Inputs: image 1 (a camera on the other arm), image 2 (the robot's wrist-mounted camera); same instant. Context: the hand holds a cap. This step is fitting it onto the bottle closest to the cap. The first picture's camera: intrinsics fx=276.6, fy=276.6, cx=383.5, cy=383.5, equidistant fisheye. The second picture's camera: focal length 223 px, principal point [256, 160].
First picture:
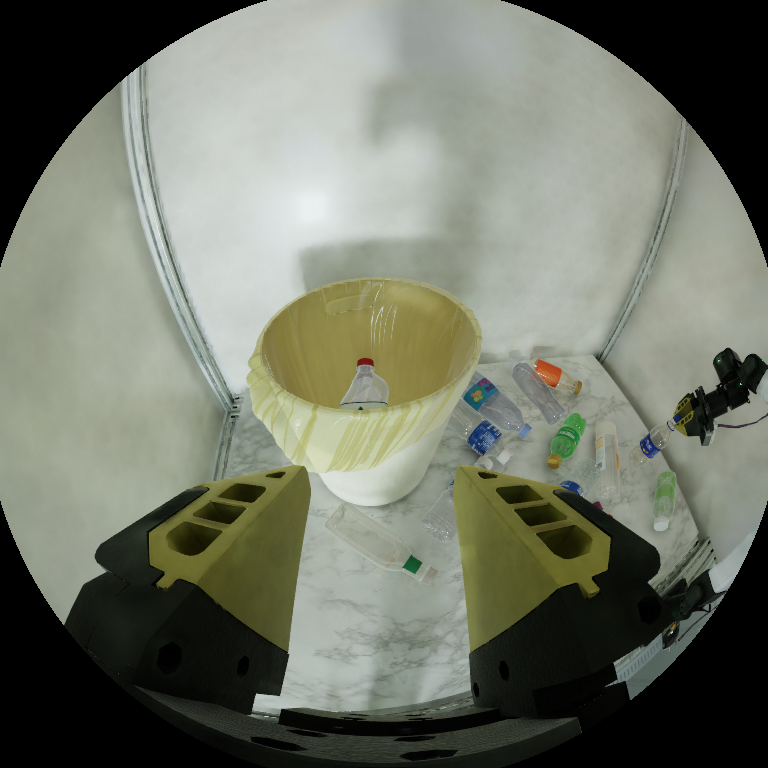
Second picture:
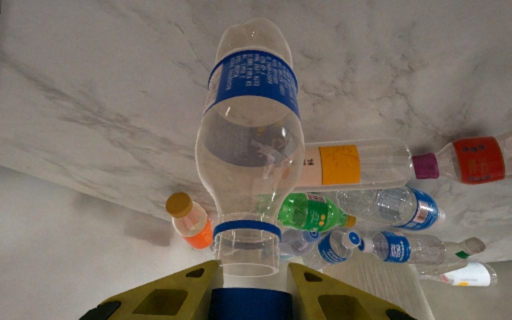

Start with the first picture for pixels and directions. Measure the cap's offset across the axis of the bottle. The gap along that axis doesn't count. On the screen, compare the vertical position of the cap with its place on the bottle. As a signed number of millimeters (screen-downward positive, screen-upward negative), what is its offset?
+5.1 mm
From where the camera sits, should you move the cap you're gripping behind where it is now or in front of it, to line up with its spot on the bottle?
In front
